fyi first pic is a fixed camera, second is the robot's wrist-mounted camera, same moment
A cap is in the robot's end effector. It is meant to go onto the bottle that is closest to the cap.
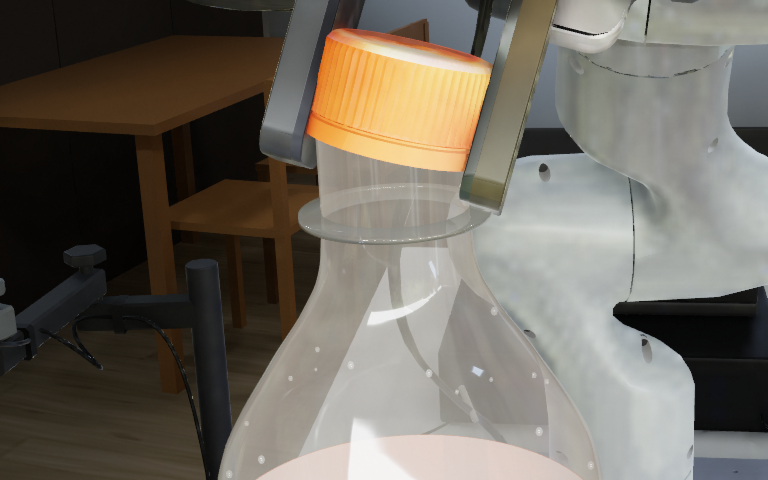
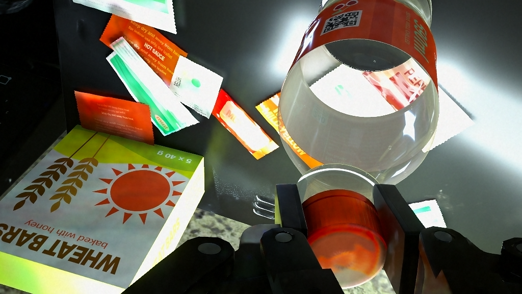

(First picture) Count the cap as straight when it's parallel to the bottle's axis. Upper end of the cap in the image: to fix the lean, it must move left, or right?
left

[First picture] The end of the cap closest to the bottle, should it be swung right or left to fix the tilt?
It should be swung right.

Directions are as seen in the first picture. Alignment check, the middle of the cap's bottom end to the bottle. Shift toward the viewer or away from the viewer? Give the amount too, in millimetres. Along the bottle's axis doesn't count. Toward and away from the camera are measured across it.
away, 0.4 mm

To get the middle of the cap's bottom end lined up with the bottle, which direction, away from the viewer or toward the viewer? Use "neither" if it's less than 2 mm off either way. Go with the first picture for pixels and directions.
neither

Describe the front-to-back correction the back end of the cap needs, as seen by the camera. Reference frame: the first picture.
Leaning toward the camera

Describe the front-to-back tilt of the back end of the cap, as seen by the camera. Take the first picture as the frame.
Leaning away from the camera
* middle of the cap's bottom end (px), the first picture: [391, 146]
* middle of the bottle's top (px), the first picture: [395, 206]
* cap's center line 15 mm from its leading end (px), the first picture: [410, 57]
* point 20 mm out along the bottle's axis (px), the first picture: [389, 89]
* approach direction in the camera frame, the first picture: [0.05, 0.95, 0.30]
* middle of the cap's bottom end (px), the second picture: [335, 223]
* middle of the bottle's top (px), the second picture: [339, 202]
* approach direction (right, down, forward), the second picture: [0.25, -0.60, 0.76]
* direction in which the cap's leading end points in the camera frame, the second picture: [0.01, -0.53, 0.85]
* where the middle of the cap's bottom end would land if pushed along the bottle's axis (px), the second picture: [338, 202]
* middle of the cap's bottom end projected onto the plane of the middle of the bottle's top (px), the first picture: [394, 206]

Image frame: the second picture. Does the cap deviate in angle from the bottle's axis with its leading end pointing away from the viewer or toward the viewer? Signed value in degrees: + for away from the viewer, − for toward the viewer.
+7

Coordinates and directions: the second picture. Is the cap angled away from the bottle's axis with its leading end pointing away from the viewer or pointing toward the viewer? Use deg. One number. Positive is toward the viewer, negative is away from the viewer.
-7
